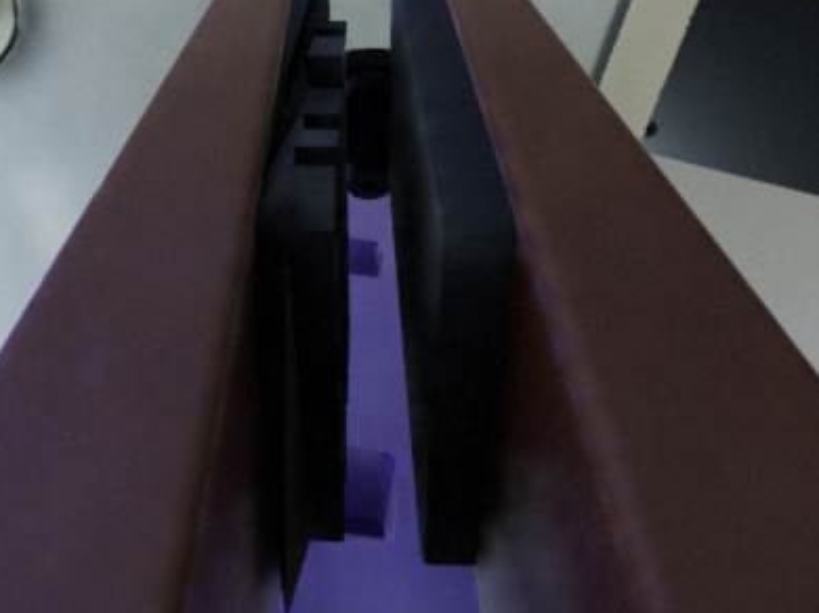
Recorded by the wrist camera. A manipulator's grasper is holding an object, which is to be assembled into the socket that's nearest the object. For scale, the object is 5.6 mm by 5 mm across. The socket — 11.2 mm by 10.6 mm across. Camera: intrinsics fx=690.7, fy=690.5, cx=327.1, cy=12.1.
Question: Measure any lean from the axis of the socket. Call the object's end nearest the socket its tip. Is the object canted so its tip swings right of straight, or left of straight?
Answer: Right
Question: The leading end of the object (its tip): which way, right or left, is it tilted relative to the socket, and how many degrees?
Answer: Right, 4°
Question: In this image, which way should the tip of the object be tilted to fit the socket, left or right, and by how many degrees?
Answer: Left, 4 degrees
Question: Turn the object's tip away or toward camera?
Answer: toward
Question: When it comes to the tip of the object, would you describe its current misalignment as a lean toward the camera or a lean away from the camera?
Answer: Away
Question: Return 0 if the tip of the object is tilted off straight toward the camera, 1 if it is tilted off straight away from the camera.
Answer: 1
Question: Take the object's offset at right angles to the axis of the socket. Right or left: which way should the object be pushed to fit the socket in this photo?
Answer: It should be pushed to the right.
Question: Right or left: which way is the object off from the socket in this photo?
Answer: It's off to the left.
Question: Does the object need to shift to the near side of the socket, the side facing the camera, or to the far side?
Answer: near
